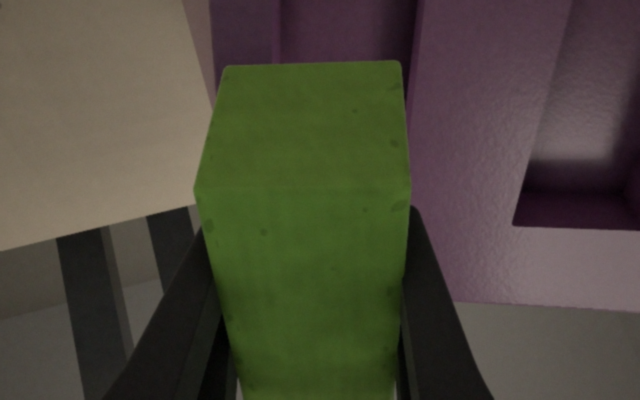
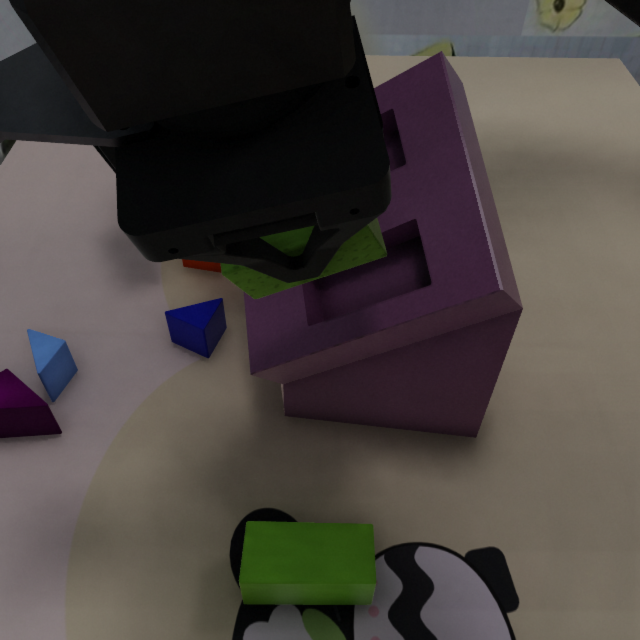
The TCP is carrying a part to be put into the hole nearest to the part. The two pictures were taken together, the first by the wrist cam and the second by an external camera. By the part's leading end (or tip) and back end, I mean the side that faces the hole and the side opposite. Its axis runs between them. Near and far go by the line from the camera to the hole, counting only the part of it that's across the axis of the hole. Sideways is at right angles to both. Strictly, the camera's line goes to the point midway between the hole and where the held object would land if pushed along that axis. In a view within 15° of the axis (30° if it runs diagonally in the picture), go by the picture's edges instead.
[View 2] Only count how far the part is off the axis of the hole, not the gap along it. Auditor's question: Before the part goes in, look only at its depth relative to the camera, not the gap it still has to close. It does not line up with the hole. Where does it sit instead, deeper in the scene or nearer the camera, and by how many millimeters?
Nearer the camera, 1.9 mm
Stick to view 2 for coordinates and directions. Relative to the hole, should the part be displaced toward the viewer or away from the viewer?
Away from the viewer
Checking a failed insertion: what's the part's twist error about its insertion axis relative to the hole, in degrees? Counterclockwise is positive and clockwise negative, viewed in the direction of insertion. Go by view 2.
3°
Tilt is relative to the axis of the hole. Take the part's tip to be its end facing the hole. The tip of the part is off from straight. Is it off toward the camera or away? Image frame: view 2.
away
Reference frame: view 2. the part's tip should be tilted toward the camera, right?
yes
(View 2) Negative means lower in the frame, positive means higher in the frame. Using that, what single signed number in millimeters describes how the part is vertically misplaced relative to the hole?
-2.2 mm
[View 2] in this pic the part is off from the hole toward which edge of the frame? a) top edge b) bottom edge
b
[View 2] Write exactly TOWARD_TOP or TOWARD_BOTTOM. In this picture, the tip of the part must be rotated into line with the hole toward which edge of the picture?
TOWARD_TOP
